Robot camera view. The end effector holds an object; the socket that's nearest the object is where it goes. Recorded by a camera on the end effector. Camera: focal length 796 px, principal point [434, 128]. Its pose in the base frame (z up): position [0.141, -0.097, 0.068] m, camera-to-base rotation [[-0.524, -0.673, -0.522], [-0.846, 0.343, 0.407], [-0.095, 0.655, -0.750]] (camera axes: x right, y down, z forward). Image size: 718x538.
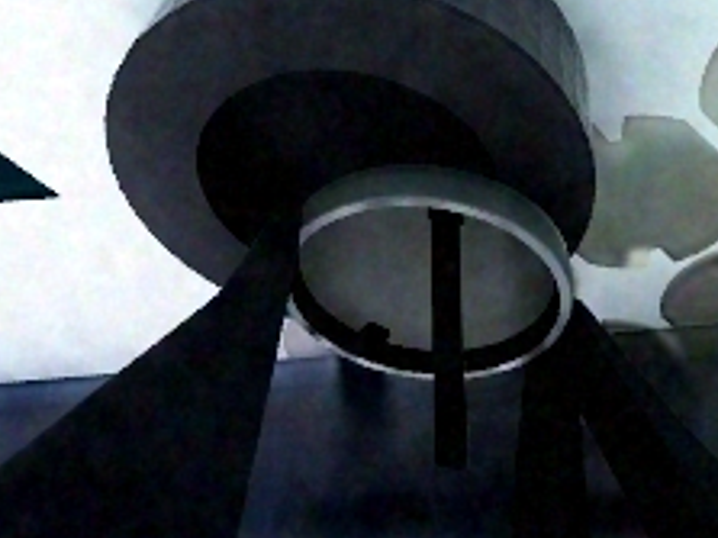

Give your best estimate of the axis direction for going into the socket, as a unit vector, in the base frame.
[0.00, 0.00, -1.00]
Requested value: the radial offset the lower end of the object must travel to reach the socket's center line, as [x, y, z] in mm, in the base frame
[16.9, 5.5, 0.0]
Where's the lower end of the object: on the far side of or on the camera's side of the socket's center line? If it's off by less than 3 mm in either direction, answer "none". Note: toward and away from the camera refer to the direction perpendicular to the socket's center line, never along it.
Far side
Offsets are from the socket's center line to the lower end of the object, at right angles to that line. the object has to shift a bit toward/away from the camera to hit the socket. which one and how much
toward, 9 mm
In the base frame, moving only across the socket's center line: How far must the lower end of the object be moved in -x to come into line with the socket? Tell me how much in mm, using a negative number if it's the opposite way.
-17
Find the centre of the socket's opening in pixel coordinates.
[347, 191]
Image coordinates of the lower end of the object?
[428, 256]
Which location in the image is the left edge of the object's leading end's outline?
[294, 232]
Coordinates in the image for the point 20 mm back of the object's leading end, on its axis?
[415, 359]
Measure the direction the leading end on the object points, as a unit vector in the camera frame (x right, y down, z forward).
[0.10, -0.66, 0.74]
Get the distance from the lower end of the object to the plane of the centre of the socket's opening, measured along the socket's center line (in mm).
3
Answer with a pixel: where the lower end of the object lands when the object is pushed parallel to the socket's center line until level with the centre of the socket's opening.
[430, 243]
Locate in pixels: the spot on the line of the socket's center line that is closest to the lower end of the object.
[344, 203]
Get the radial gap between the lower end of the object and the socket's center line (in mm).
18
